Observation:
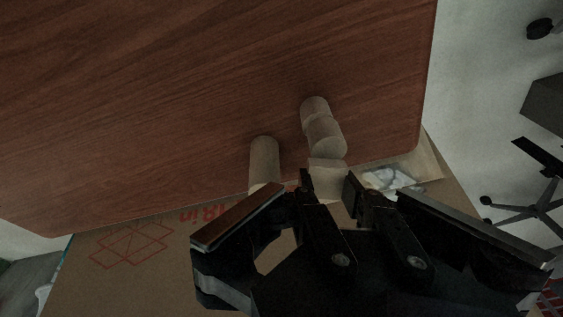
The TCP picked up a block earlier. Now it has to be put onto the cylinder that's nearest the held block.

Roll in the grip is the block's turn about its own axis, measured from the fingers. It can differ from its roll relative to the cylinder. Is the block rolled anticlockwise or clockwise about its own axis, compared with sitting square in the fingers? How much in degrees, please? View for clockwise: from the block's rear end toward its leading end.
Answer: Clockwise, 2°
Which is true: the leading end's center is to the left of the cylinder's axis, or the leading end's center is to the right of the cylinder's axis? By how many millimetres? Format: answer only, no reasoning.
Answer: Left, 9.1 mm
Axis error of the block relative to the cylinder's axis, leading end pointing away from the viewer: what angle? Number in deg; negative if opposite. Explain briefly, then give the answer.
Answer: If it were straight, the block would be seen about 48° from end-on
It's seen about 33° from end-on
Its rear end leans 48 - 33 = 15° toward the viewer, so its leading end points away from the viewer
So: +15
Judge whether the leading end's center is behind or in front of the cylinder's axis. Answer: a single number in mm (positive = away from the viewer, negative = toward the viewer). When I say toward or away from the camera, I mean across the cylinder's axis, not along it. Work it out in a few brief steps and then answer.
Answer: Leading end at [323, 174], cylinder at [329, 151]
Gap along the axis ≈ 7.3 mm
Pushed straight on, it lands at [321, 167]
Its miss has a component of 13.7 px away from the viewer
Scale that way ≈ 0.88 px/mm
Offset = 13.7 / 0.88 = 15.6 mm
So: +15.6
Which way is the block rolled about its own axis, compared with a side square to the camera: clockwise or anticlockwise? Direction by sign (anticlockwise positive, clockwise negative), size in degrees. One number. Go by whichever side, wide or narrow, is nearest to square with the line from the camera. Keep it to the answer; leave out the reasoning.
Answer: -22
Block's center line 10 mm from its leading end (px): [325, 180]
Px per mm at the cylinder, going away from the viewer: 0.9
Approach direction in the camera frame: [-0.03, -0.67, 0.74]
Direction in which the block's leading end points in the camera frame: [0.03, -0.46, 0.89]
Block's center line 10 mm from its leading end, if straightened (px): [325, 183]
